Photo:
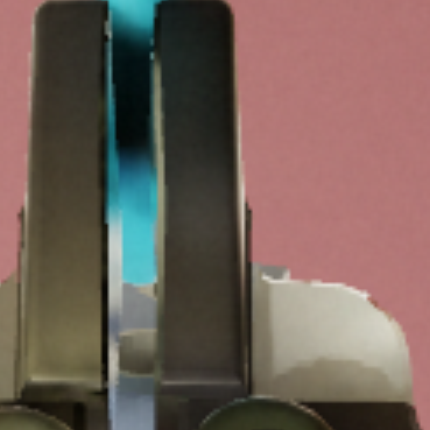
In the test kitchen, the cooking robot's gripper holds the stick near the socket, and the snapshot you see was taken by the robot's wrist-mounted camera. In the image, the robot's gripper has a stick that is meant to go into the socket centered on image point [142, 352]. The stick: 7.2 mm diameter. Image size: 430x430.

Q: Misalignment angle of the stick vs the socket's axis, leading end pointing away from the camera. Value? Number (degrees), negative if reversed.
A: 22
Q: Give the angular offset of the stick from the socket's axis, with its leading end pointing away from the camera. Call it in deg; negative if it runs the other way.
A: 22
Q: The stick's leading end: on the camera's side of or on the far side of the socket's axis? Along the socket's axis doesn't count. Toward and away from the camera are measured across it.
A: Far side
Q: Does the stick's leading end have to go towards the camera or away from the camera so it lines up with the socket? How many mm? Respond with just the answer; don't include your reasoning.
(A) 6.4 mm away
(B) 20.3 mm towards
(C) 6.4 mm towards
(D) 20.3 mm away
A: C
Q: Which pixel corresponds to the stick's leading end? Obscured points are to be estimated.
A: (140, 263)
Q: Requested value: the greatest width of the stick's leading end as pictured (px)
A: 65
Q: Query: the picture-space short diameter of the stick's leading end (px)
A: 52
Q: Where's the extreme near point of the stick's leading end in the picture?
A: (140, 289)
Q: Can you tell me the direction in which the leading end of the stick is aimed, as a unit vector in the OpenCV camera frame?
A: [0.05, 0.67, 0.74]
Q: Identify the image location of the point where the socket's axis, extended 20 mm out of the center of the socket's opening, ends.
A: (140, 191)
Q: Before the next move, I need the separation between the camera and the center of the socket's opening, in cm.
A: 16.1 cm
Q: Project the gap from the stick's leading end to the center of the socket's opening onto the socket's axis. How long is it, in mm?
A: 7.5 mm
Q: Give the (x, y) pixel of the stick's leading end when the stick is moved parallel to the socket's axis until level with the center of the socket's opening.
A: (141, 320)
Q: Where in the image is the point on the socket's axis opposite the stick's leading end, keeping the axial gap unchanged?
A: (141, 294)
